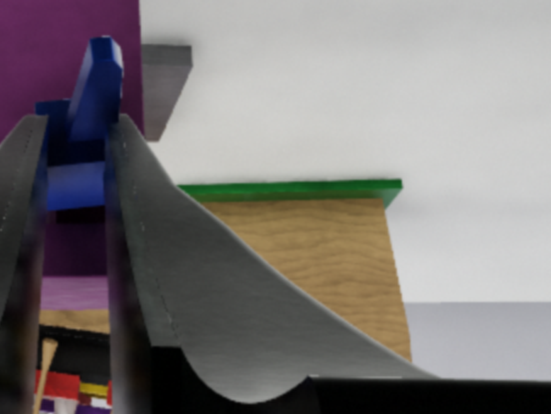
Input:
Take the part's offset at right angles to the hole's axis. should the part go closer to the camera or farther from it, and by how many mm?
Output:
closer to the camera, 1.6 mm

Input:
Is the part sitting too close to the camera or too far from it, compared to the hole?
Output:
Too far

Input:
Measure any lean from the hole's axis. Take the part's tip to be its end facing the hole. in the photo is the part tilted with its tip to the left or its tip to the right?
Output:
left

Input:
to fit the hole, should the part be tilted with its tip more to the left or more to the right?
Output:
right

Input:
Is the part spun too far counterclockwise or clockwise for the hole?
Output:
Counterclockwise

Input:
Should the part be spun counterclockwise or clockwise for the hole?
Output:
Clockwise

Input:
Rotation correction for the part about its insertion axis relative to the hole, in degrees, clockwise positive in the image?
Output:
+6

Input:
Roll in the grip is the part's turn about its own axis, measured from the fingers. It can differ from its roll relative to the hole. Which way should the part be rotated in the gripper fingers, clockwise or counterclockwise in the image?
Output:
Clockwise

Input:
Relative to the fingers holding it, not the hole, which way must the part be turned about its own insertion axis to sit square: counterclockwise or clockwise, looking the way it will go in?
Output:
Clockwise
